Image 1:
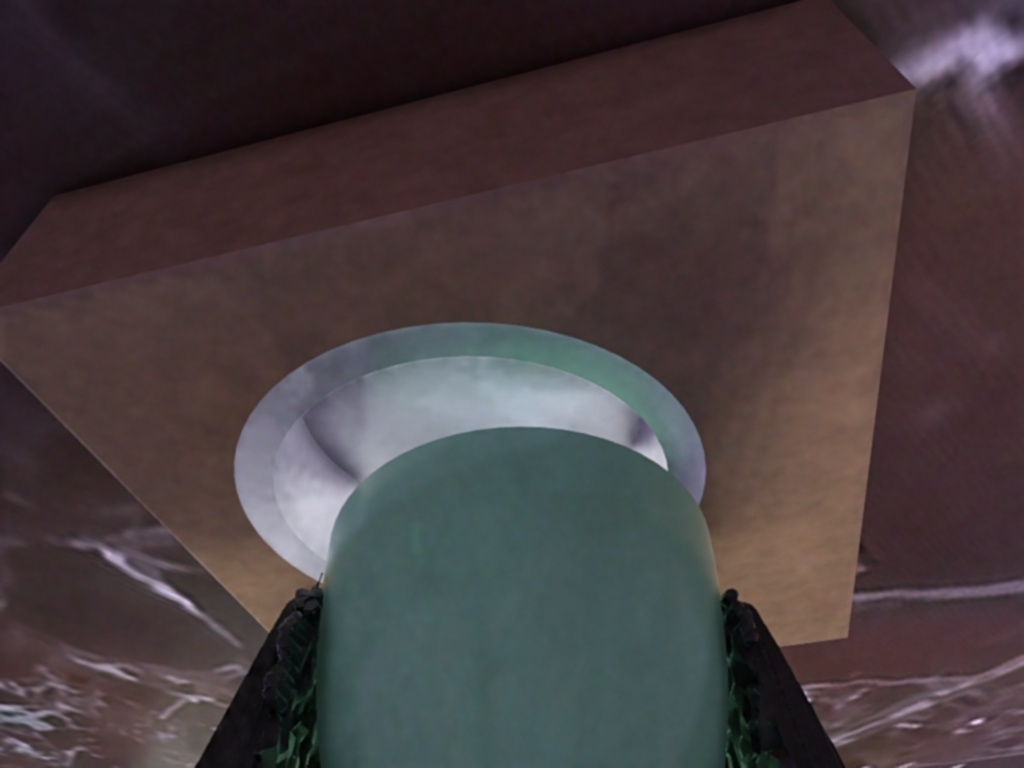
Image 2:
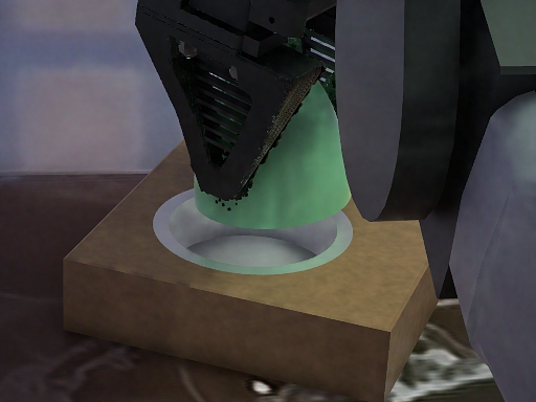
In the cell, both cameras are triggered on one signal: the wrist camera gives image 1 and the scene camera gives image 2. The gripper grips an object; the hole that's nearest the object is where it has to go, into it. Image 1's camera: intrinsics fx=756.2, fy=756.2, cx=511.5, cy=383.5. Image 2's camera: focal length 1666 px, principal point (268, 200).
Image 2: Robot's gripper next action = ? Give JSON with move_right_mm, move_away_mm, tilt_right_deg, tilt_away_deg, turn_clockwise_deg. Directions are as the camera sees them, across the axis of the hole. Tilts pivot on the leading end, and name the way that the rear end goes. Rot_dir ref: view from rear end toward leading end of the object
{"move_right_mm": -6.9, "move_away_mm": -4.6, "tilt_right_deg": 6, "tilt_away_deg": -2, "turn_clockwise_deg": 0}
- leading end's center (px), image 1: (519, 567)
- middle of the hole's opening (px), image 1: (473, 500)
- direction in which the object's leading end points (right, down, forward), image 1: [0.00, -0.61, 0.79]
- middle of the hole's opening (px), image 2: (253, 225)
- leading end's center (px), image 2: (272, 196)
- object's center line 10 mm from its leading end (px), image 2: (271, 172)
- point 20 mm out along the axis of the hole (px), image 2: (255, 179)
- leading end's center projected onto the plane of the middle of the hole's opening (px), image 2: (271, 221)
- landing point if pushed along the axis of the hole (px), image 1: (517, 511)
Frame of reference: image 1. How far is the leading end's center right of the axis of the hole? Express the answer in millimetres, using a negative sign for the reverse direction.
7.6
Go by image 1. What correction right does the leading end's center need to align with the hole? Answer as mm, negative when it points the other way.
-7.6
